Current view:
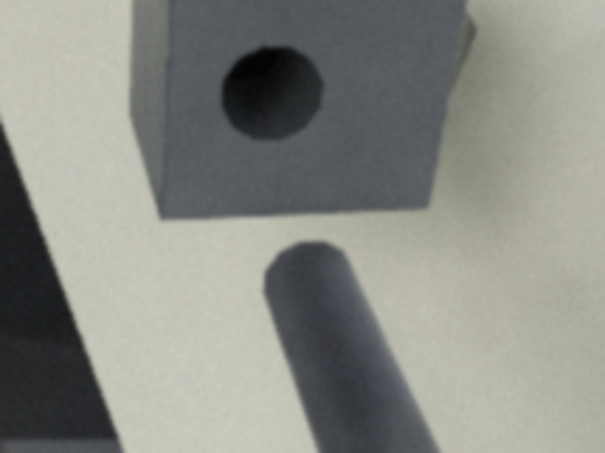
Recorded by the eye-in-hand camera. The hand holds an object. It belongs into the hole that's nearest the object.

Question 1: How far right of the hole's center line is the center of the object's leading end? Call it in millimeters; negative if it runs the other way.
-6.7
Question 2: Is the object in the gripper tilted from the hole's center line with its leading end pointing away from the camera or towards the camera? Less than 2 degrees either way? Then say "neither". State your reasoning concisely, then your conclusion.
Leading end at (305, 272)
20 mm back along its center line: (346, 373)
If it were straight, that would be at (353, 372)
The difference has a component of 2.0 px towards the camera
At about 6.79 px/mm, that's 2.0 / 6.79 = 0.3 mm
Its tail end leans asin(0.3 / 20) = 1° that way, so its leading end points away from the camera
Answer: neither
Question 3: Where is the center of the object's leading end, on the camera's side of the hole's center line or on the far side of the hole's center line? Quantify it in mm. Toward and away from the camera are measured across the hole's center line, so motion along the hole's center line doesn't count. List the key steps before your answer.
Leading end at (305, 272), hole at (273, 94)
Gap along the axis ≈ 18.4 mm
Pushed straight in, it lands at (270, 199)
Its miss has a component of 93.1 px away from the camera
Scale that way ≈ 6.56 px/mm
Offset = 93.1 / 6.56 = 14.2 mm
Answer: 14.2 mm to the far side
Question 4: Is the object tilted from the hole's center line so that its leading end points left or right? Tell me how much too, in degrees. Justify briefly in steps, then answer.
Leading end at (305, 272)
20 mm back along its center line: (346, 373)
If it were straight, that would be at (353, 372)
The difference has a component of 5.9 px left
At about 9.43 px/mm, that's 5.9 / 9.43 = 0.6 mm
Its tail end leans asin(0.6 / 20) = 2° that way, so its leading end points right
Answer: 2 degrees right
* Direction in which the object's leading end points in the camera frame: [-0.37, -0.50, 0.78]
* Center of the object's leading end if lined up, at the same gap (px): (310, 159)
